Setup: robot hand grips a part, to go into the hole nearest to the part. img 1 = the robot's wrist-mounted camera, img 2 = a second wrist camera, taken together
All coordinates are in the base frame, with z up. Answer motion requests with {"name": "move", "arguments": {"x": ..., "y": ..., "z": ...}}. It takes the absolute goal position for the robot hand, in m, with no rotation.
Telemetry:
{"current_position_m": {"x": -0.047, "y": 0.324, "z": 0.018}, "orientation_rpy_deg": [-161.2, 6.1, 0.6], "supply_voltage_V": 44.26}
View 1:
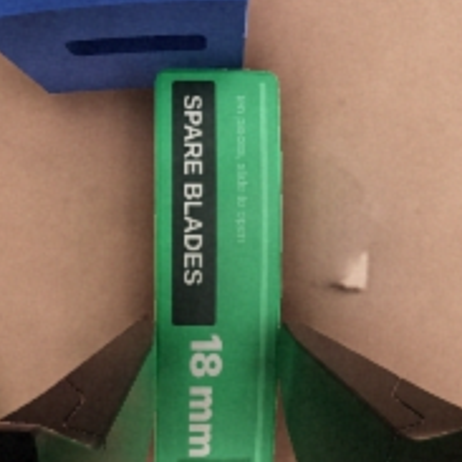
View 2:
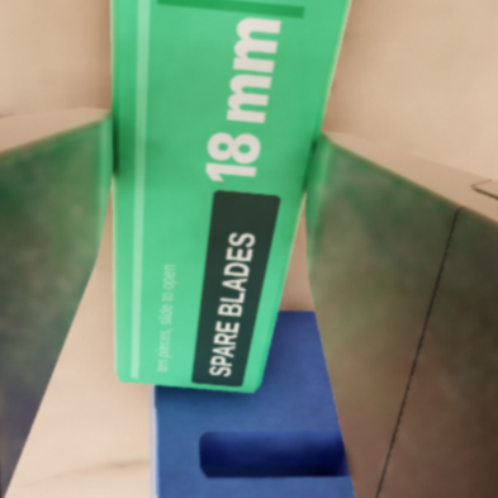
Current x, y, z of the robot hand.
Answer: {"x": -0.047, "y": 0.324, "z": 0.018}
